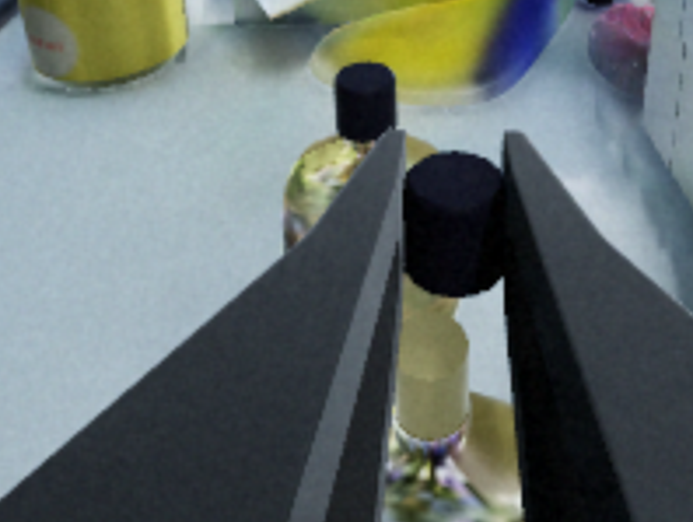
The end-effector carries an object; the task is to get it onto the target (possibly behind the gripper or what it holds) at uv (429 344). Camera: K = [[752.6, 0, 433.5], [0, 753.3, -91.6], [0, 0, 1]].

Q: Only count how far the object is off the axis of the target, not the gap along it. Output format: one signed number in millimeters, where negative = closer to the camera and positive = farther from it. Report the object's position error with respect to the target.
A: 2.4
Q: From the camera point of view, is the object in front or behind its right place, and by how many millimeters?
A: Behind, 2.4 mm
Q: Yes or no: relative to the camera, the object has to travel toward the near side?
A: Yes
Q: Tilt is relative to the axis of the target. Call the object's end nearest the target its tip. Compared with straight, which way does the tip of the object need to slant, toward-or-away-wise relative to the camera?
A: Away from the camera
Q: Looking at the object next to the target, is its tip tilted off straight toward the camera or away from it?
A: Its tip is tilted off toward the camera.
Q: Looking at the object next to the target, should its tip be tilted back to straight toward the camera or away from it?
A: Its tip should be tilted back away from the camera.
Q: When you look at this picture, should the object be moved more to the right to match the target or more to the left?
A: left
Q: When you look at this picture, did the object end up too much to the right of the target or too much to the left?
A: right
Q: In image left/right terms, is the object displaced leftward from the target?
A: No
